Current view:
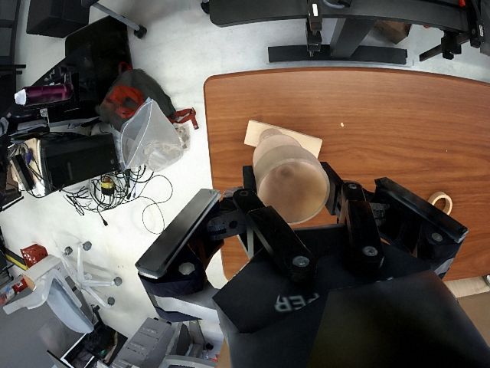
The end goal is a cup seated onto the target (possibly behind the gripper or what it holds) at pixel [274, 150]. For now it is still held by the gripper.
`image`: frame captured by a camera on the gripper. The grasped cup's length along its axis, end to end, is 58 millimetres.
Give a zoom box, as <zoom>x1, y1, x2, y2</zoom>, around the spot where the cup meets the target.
<zoom>250, 110, 350, 210</zoom>
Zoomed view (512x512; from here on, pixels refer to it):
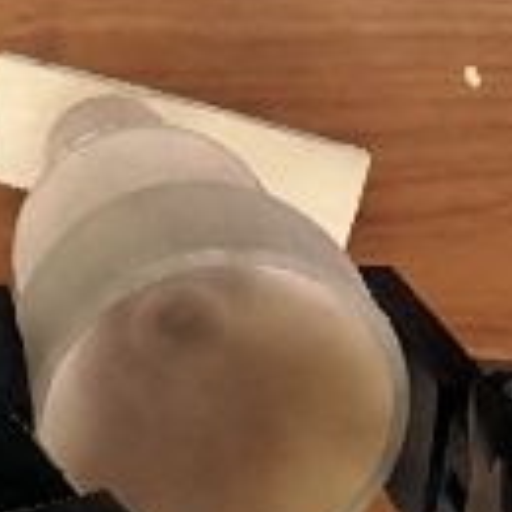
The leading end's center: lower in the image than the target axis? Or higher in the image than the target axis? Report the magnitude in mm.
Lower, 0.2 mm
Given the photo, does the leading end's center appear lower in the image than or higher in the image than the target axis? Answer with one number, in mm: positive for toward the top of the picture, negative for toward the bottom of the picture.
-0.2
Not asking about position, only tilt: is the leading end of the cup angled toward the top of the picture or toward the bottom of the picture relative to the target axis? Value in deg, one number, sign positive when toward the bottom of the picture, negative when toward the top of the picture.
-11
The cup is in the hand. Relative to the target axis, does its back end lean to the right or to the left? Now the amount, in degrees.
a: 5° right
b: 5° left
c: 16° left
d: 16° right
d
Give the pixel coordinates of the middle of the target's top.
[123, 208]
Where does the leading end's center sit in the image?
[144, 246]
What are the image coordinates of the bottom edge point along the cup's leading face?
[136, 363]
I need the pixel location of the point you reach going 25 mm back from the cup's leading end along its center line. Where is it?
[172, 313]
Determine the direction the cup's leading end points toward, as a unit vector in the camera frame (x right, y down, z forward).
[-0.03, -0.47, 0.88]
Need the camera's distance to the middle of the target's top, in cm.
23.2 cm
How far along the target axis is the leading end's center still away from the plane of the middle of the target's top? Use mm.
Hard to tell when looking along the axis: about 20 to 45 mm. A side view would help.
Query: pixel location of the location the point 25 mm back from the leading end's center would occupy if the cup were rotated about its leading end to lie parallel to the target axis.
[124, 280]
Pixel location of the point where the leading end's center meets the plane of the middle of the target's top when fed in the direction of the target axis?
[165, 211]
